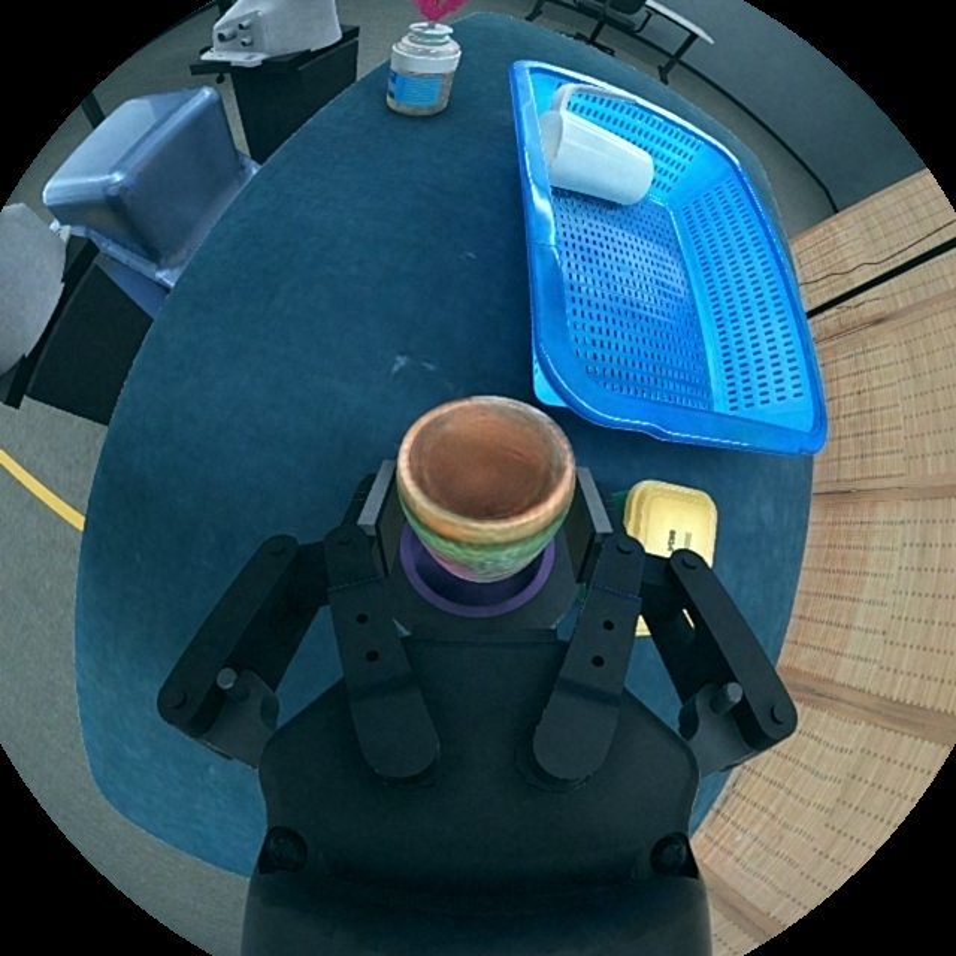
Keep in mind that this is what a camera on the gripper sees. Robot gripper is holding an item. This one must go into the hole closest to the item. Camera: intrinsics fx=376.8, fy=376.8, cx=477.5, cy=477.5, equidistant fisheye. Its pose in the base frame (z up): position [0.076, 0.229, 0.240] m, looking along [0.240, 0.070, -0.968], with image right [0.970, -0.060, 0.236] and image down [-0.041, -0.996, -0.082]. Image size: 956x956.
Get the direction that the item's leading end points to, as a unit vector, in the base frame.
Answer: [0.15, -0.56, -0.81]
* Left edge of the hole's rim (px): (410, 537)
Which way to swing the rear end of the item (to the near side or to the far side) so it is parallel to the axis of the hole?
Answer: Near side
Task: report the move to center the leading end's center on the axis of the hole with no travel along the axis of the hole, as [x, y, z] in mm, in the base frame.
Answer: [-2.3, 0.5, -0.7]
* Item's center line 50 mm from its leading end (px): (486, 456)
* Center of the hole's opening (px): (477, 541)
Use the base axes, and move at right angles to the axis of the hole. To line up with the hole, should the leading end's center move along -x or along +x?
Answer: -x
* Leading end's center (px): (483, 535)
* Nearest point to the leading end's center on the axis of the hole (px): (477, 534)
